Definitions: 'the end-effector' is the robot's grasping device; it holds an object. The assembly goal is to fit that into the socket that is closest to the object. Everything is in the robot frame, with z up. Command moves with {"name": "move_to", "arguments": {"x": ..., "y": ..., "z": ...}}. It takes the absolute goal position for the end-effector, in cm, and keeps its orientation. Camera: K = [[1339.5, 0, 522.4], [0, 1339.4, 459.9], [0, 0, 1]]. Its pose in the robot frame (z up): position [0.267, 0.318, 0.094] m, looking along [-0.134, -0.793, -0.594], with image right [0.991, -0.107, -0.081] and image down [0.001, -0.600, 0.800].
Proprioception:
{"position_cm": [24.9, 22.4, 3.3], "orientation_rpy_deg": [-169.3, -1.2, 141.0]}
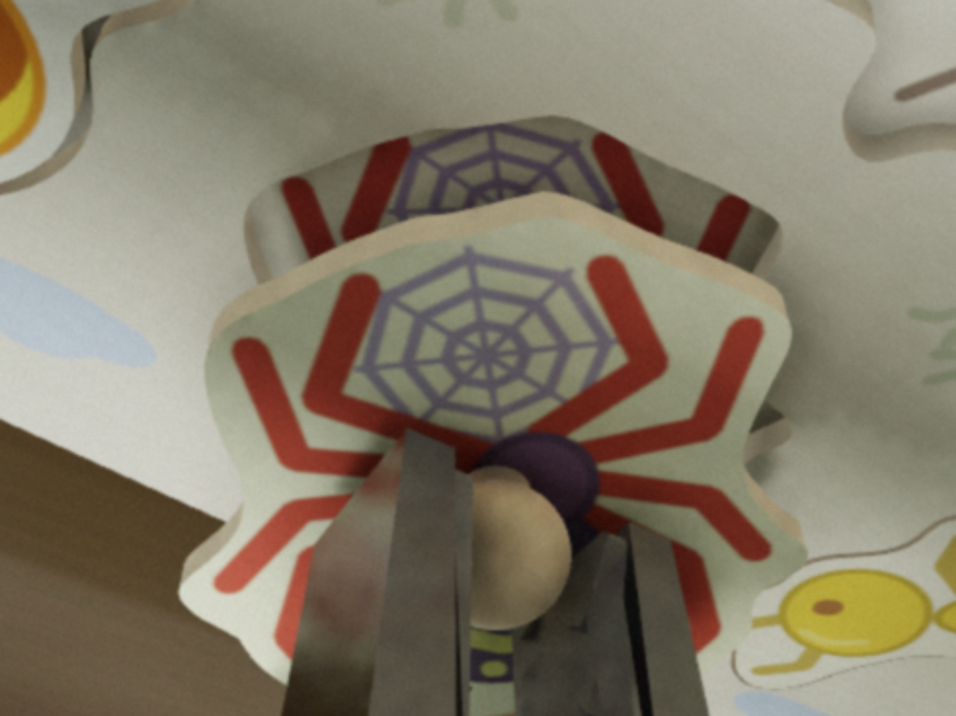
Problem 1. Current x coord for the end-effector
24.9 cm
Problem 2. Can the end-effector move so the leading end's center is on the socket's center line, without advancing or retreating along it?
{"name": "move_to", "arguments": {"x": 24.8, "y": 22.2, "z": 3.3}}
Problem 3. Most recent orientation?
[-169.3, -1.2, 141.0]
